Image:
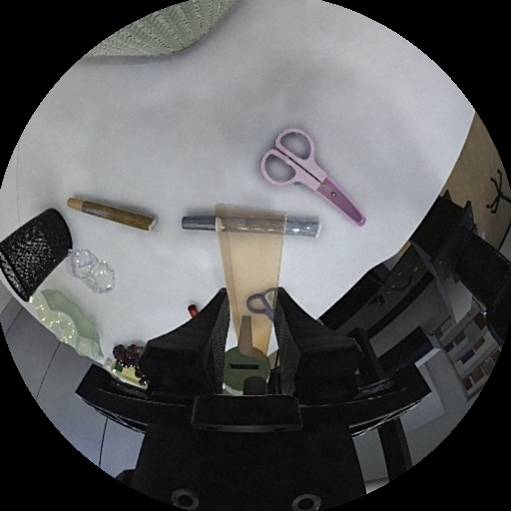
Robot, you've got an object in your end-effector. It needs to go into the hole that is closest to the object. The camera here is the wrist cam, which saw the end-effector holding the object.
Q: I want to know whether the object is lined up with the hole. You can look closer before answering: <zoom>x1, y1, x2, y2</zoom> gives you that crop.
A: <zoom>190, 280, 300, 390</zoom>
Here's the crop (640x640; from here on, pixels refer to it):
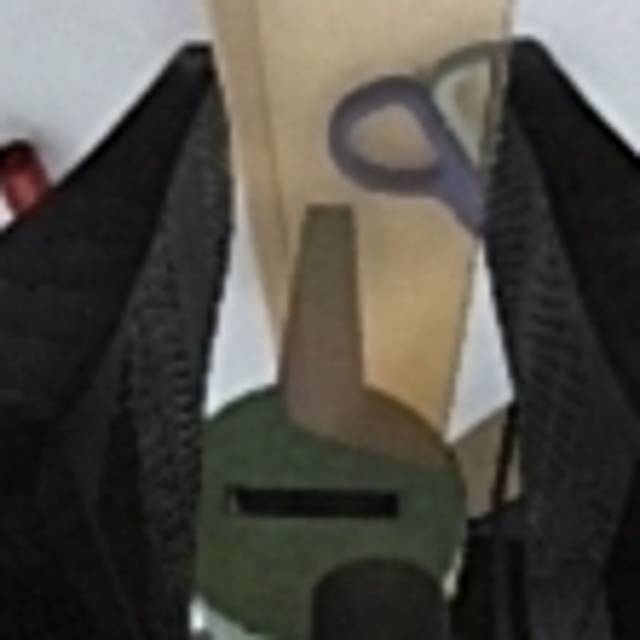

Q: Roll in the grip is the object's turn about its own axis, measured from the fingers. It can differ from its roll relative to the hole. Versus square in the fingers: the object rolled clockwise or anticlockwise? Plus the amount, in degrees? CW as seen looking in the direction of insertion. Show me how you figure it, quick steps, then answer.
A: Across its leading end, its midline runs from [291, 420] to [441, 466]
Square in the fingers, that would run from [286, 443] to [444, 443]
So it's rolled about 19° clockwise
=> 19° clockwise

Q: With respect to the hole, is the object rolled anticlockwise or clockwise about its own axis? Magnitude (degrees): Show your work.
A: Across its leading end, its midline runs from [291, 420] to [441, 466]
Matched to the hole, that would run from [286, 442] to [444, 444]
So it's rolled about 18° clockwise
=> 18° clockwise

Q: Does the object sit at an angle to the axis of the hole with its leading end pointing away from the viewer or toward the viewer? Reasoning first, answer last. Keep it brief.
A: If it were straight, the object would be seen about 25° from end-on
It's seen about 18° from end-on
Its back end leans 25 - 18 = 7° toward the viewer, so its leading end points away from the viewer
=> away

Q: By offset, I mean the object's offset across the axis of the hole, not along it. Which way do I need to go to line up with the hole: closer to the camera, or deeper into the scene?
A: Closer to the camera.

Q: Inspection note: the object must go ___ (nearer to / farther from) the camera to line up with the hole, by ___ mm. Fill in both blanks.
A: Nearer to, 3.4 mm

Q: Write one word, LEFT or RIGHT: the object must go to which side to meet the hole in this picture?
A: LEFT

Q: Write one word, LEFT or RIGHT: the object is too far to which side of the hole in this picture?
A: RIGHT

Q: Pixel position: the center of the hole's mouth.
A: [314, 504]

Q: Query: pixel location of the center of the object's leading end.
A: [365, 444]

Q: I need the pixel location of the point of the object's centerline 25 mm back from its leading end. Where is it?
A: [363, 398]

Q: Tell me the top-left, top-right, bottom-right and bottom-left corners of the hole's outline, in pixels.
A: [231, 486], [398, 492], [398, 519], [229, 513]

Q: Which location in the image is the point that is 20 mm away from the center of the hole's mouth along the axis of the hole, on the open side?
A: [309, 463]

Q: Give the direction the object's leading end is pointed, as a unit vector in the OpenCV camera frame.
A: [0.00, 0.76, 0.64]

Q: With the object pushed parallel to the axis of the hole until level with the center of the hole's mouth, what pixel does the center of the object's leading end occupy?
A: [365, 486]
